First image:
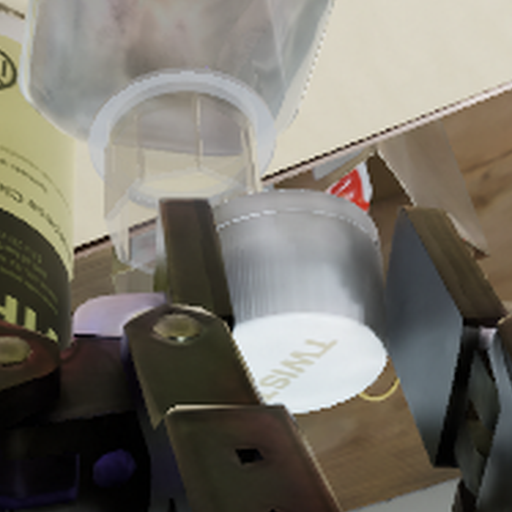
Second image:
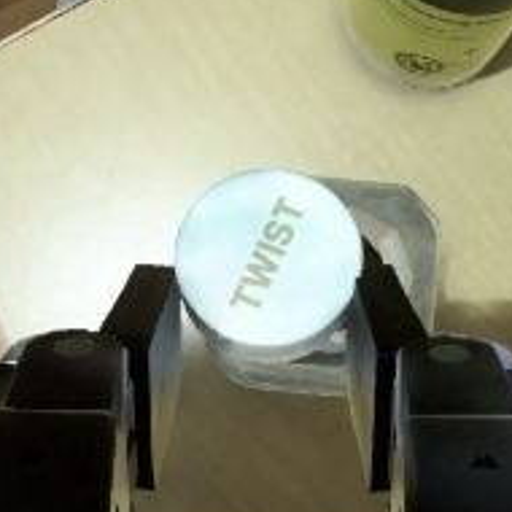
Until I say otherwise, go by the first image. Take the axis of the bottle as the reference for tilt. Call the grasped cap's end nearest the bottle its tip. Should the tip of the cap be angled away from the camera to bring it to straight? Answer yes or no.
yes
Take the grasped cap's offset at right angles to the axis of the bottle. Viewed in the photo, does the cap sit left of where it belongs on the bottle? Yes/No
No
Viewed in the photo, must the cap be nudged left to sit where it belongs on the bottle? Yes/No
Yes
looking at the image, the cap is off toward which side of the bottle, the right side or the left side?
the right side
